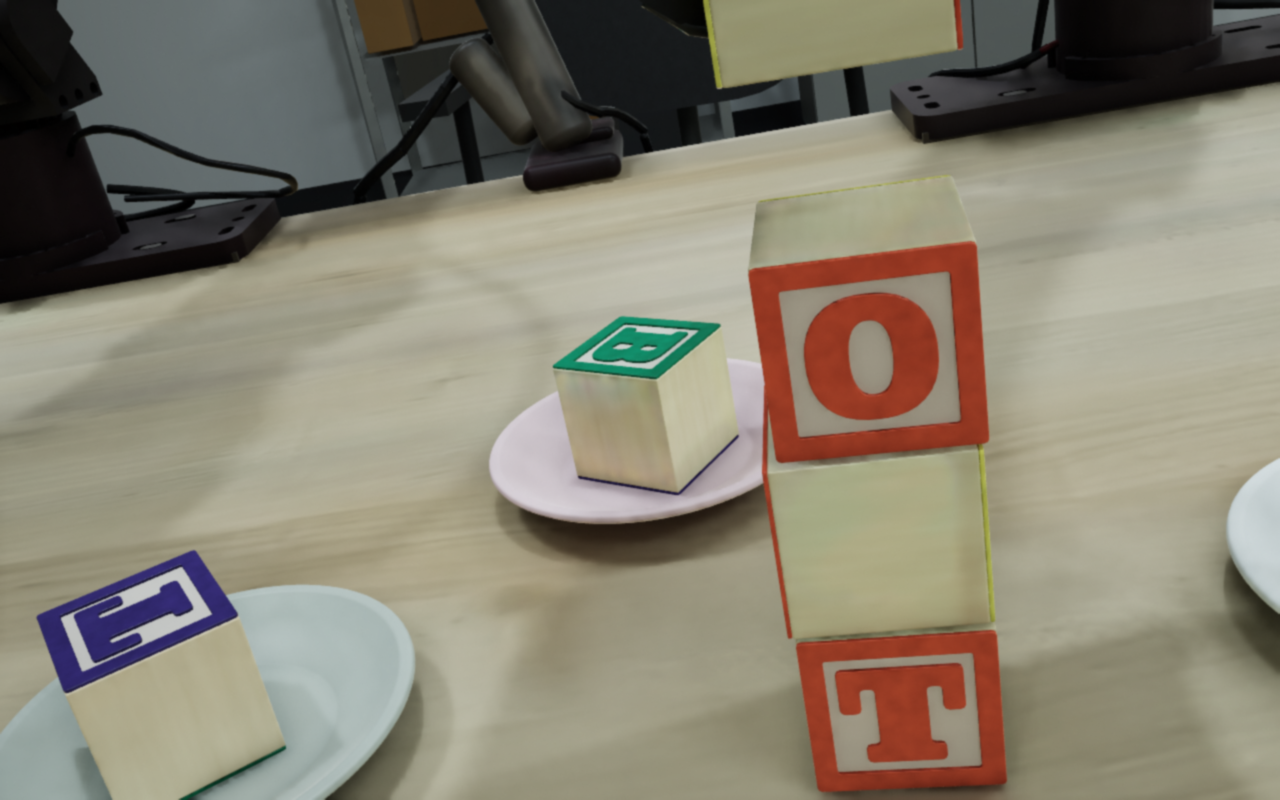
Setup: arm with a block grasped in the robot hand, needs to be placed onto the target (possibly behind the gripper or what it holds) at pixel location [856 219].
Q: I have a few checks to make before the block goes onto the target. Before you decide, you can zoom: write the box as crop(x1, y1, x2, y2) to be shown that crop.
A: crop(600, 0, 1100, 500)
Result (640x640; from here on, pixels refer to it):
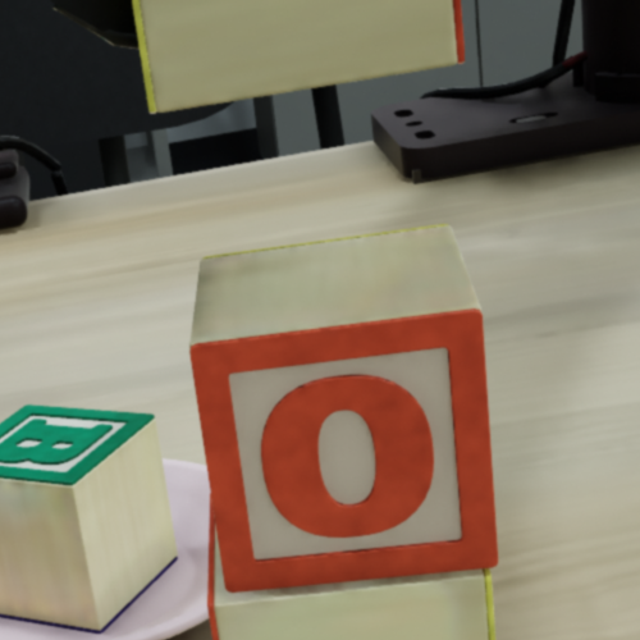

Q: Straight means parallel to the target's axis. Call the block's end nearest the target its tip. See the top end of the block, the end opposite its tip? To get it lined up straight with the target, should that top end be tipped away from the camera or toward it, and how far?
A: Toward the camera, 2.6 degrees.

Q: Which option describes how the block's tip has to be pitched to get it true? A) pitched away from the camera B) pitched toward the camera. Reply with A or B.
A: A

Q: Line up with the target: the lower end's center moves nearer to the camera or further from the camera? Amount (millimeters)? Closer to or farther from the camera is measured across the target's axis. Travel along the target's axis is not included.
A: Nearer, 3 mm

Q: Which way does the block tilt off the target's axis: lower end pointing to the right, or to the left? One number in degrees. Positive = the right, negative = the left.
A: +0.4

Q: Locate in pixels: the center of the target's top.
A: [327, 280]

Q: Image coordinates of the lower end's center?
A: [303, 67]

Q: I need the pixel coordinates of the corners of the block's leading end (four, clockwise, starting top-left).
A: [169, 70], [438, 25], [465, 64], [149, 115]

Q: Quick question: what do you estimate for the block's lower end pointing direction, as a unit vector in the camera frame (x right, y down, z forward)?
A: [0.18, 0.91, 0.38]

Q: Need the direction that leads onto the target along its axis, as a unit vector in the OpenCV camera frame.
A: [0.18, 0.89, 0.42]

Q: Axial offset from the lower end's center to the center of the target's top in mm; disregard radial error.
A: 22 mm

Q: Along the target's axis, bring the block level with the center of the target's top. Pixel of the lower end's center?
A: [325, 271]
